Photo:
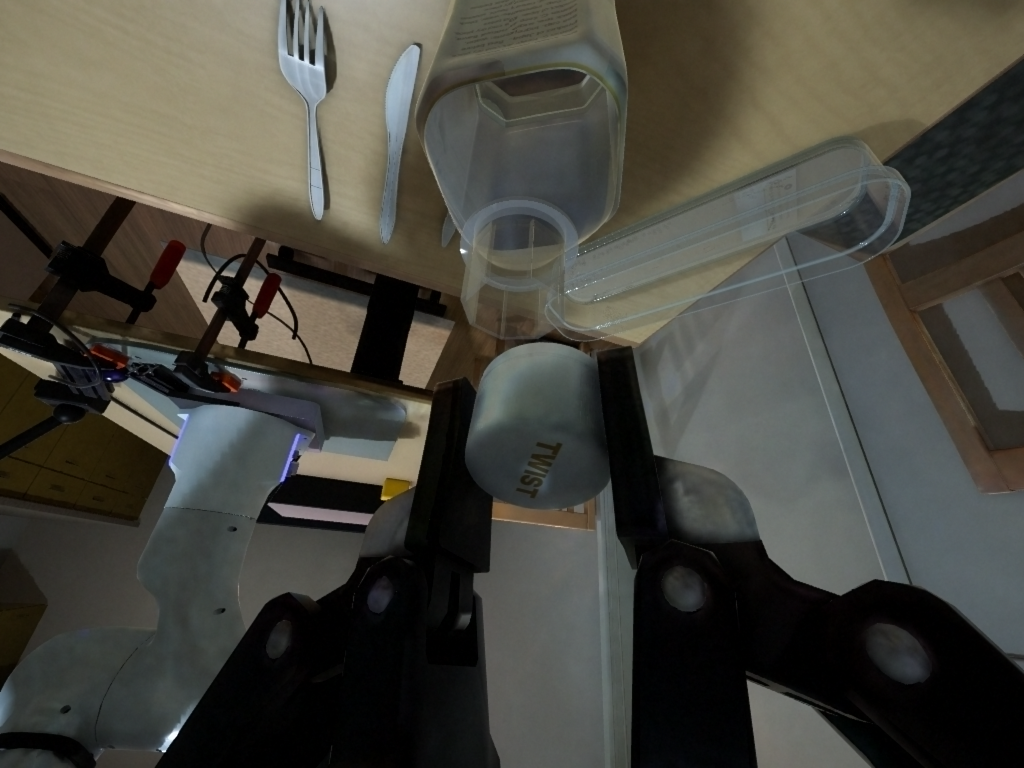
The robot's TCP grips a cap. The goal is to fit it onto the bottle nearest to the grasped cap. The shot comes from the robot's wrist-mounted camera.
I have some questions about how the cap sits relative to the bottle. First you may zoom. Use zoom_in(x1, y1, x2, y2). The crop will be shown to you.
zoom_in(340, 210, 690, 560)
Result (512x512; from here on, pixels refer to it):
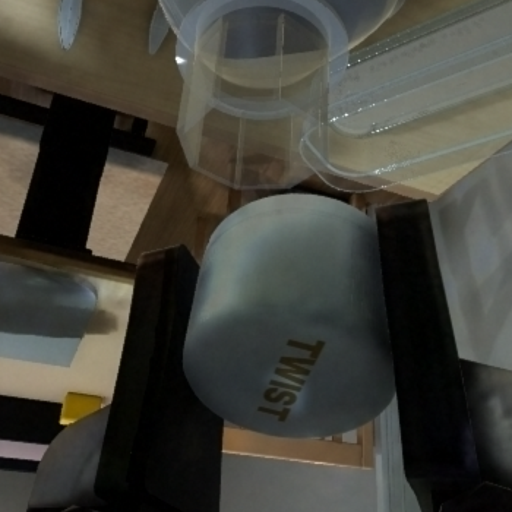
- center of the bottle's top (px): (254, 148)
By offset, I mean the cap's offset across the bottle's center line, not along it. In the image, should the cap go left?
Yes
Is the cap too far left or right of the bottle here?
right
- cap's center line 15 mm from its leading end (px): (290, 344)
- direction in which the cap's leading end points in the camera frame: [0.13, -0.64, 0.75]
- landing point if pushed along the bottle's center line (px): (301, 174)
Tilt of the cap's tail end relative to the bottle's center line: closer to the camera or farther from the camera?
closer
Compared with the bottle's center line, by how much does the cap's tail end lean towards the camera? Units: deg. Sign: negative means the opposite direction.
23
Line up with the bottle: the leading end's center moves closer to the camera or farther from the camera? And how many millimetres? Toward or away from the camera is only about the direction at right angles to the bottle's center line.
6.8 mm closer
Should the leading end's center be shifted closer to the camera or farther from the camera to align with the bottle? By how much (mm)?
6.8 mm closer
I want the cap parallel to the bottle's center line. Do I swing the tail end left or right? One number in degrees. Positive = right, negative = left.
4
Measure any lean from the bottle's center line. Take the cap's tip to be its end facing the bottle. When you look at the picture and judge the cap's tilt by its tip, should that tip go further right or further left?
The tip should go further left.
